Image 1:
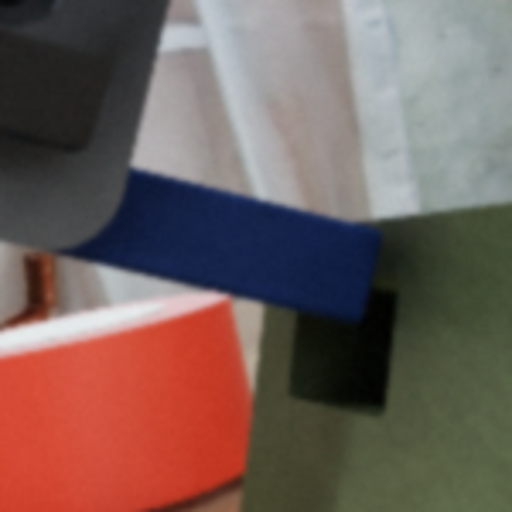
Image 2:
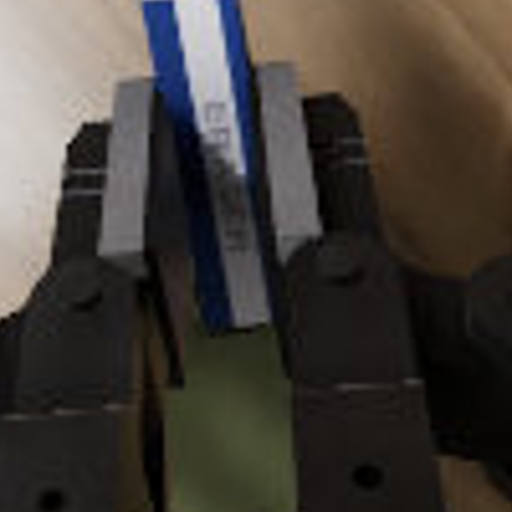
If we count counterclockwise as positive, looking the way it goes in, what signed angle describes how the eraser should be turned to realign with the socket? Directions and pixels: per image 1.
5°
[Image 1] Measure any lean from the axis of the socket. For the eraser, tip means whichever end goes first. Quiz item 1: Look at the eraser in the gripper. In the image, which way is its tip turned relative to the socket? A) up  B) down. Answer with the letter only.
B
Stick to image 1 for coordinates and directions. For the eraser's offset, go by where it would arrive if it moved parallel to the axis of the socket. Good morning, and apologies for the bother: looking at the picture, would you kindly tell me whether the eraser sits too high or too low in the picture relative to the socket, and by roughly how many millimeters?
Too high, by 5.3 mm
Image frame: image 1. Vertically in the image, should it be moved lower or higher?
Lower
